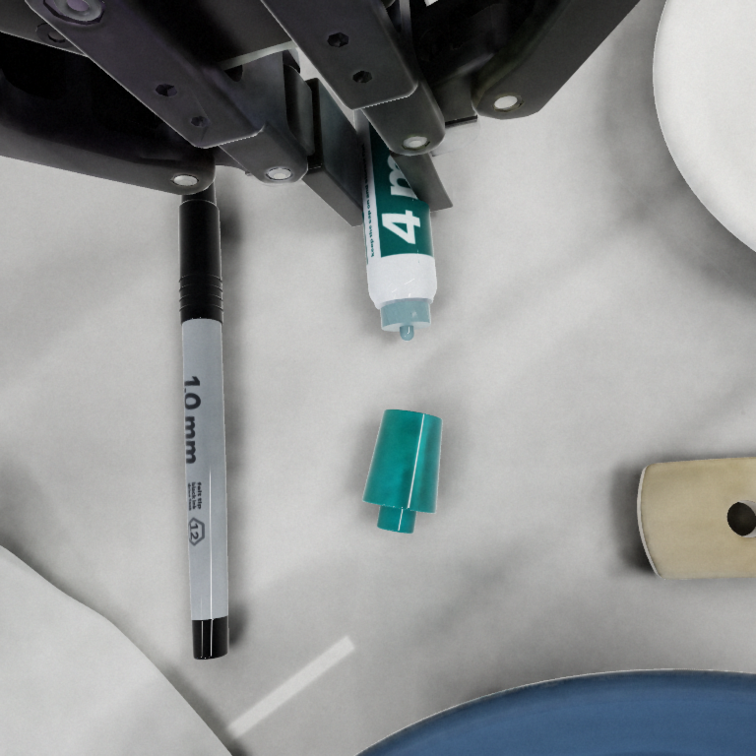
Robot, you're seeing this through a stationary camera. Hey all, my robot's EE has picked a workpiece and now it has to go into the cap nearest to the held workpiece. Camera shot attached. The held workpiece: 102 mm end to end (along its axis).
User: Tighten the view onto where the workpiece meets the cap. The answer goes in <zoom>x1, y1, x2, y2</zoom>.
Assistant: <zoom>270, 160, 630, 520</zoom>
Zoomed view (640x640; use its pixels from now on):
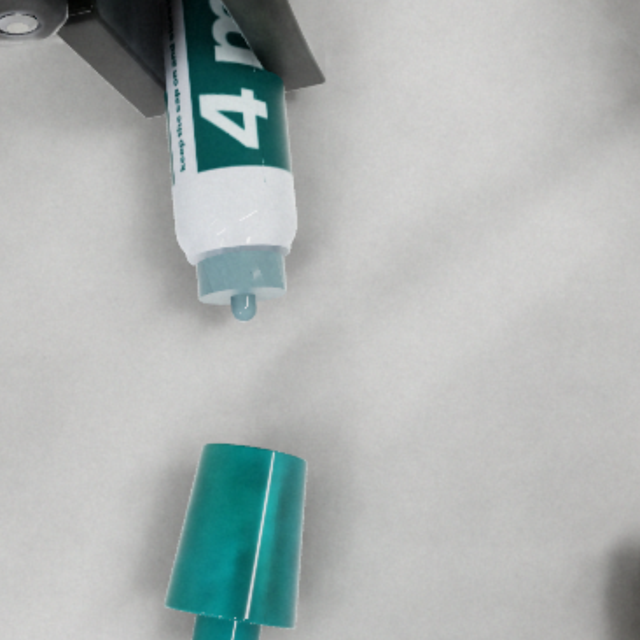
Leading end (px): (245, 321)
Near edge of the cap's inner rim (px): (256, 447)
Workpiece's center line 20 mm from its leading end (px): (232, 184)
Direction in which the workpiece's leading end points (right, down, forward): [0.09, 0.99, -0.10]
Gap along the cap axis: 18.4 mm
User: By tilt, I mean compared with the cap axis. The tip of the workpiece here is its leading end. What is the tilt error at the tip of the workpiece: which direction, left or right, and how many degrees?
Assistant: Right, 14°
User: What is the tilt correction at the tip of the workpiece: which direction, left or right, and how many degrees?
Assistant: Left, 14°
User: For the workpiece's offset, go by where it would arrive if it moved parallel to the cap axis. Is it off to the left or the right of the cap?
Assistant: left
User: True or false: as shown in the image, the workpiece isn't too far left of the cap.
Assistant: False
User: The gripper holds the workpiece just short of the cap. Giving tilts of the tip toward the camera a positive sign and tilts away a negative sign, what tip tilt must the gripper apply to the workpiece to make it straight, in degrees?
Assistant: +5°
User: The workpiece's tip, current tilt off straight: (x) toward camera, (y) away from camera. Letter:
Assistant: y
